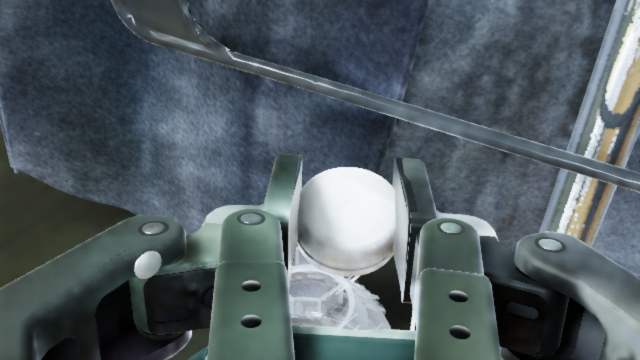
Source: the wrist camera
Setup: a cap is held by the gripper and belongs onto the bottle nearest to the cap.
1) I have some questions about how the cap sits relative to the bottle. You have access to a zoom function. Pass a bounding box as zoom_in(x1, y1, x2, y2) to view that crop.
zoom_in(160, 80, 440, 360)
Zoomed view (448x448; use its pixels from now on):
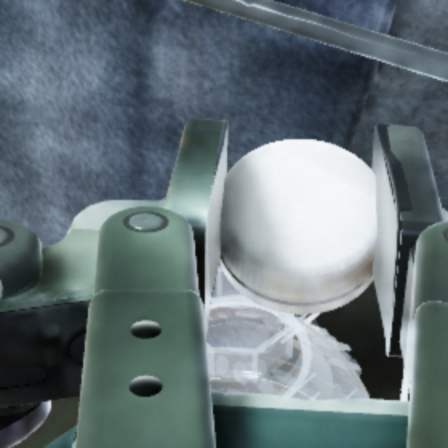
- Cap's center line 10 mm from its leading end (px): (301, 207)
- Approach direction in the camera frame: [-0.02, 0.77, 0.64]
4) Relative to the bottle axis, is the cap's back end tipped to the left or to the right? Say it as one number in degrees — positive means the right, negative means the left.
-0.5
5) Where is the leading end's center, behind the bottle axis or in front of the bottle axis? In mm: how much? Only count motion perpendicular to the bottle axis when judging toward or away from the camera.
In front, 4 mm
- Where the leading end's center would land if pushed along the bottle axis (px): (293, 328)
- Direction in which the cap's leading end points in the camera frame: [0.00, 0.63, 0.77]
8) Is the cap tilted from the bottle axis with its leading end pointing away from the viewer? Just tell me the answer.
Yes
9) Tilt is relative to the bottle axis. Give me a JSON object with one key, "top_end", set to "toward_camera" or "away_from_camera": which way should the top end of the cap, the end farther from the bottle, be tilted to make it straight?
{"top_end": "away_from_camera"}
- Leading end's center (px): (299, 242)
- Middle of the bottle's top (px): (236, 308)
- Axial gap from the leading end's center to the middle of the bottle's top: 22 mm
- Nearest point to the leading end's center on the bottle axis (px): (237, 222)
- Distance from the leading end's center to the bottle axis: 12 mm
